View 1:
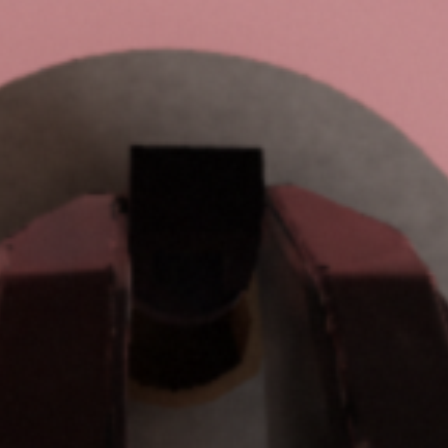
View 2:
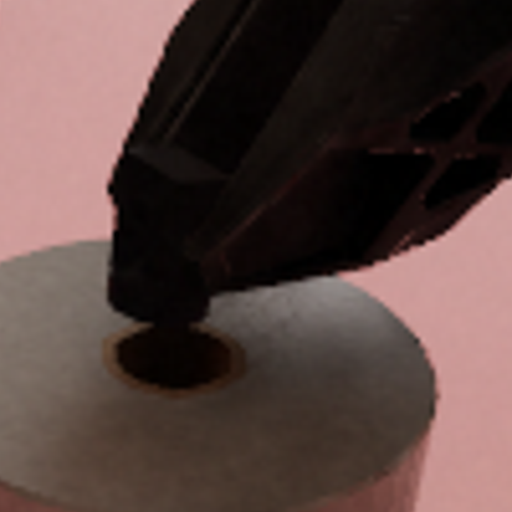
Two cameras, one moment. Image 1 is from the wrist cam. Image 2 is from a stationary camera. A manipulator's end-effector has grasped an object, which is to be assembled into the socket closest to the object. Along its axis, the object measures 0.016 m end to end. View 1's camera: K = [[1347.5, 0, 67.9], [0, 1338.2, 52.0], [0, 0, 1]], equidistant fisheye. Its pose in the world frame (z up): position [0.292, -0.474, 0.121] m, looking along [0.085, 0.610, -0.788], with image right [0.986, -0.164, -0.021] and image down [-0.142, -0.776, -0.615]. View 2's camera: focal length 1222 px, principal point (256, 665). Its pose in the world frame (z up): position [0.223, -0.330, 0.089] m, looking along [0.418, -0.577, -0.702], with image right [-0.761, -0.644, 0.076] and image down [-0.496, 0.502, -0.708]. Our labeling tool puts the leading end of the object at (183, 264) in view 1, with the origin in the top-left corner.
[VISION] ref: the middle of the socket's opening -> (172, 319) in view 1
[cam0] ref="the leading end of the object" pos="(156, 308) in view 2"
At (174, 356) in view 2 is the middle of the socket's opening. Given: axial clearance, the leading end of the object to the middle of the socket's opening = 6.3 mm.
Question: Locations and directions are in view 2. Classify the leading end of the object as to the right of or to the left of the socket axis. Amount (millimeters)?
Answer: 2.1 mm left
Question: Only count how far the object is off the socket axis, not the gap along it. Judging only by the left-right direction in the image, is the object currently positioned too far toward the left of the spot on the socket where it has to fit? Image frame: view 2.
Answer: Yes
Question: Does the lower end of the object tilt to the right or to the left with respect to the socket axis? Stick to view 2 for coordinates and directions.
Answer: left
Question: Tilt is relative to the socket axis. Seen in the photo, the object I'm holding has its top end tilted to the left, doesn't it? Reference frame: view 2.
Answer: No
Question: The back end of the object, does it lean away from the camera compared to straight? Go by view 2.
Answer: Yes
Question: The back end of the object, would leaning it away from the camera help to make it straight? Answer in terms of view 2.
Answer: No
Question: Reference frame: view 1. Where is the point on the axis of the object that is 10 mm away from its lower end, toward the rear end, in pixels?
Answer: (191, 219)
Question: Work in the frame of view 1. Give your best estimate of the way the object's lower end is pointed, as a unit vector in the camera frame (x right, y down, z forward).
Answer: [0.02, 0.49, 0.87]
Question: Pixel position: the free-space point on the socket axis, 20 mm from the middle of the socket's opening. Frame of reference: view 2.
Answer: (179, 186)
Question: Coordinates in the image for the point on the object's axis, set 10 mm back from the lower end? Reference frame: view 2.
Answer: (169, 220)
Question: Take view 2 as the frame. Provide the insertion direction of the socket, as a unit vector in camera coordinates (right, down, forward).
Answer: [-0.08, 0.71, 0.70]
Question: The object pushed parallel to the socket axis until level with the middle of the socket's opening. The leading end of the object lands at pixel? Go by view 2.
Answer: (155, 358)
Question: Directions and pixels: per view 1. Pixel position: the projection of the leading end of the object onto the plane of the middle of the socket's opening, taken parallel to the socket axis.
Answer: (179, 298)
